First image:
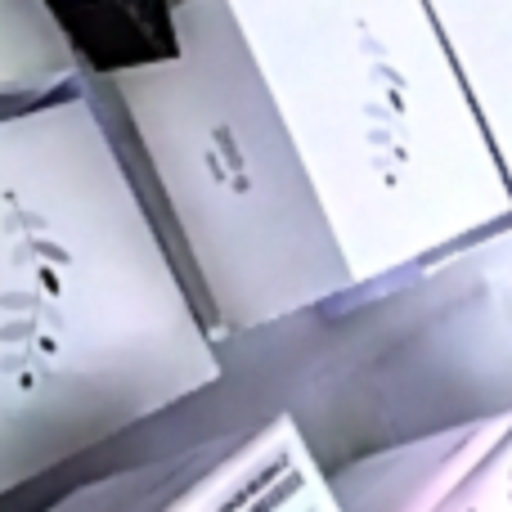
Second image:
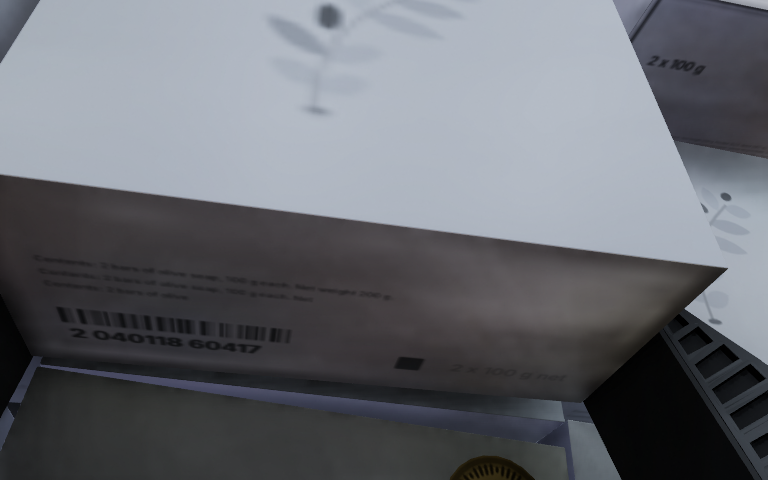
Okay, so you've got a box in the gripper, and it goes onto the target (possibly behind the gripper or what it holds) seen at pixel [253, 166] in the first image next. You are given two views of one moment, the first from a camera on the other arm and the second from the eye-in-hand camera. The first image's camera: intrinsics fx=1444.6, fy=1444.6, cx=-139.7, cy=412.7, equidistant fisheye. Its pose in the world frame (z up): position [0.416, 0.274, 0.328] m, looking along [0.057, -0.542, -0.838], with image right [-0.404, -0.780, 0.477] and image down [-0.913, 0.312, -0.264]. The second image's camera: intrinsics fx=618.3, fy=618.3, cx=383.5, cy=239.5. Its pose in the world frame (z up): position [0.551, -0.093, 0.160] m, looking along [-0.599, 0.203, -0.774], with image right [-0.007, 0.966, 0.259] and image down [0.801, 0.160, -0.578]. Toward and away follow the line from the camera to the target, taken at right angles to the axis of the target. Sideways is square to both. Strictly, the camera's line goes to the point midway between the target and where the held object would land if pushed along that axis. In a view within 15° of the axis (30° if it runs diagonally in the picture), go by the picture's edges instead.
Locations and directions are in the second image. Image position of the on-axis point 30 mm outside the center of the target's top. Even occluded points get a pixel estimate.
[367, 127]

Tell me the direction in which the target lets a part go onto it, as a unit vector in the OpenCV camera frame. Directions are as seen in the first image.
[-0.48, 0.26, 0.84]

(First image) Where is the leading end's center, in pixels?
[266, 160]

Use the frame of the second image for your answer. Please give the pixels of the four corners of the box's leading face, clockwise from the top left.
[148, 53], [519, 114], [581, 403], [30, 356]

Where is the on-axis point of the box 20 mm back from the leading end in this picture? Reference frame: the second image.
[350, 141]

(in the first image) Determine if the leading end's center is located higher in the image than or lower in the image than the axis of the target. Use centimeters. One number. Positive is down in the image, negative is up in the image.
0.04

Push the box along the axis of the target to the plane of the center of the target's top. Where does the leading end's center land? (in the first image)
[255, 166]

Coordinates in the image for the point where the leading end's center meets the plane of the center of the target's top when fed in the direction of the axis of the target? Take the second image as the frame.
[332, 217]

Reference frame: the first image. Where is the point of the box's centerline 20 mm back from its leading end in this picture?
[314, 136]

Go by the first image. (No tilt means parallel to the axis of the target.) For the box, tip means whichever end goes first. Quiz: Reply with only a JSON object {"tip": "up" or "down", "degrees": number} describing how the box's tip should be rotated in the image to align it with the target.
{"tip": "down", "degrees": 2.1}

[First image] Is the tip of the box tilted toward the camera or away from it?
toward

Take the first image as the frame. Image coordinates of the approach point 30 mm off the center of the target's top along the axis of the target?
[321, 127]

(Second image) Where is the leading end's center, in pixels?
[336, 205]

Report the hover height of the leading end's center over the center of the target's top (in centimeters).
0.46

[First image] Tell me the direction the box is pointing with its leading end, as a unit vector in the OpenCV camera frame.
[-0.53, 0.25, 0.81]

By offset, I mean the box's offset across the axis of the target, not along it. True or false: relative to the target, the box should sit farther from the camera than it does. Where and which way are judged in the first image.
False

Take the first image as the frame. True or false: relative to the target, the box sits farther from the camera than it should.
True

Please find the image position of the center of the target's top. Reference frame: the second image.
[336, 219]

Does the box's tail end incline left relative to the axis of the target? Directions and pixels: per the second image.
Yes

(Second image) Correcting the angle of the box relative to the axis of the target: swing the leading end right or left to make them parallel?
Left
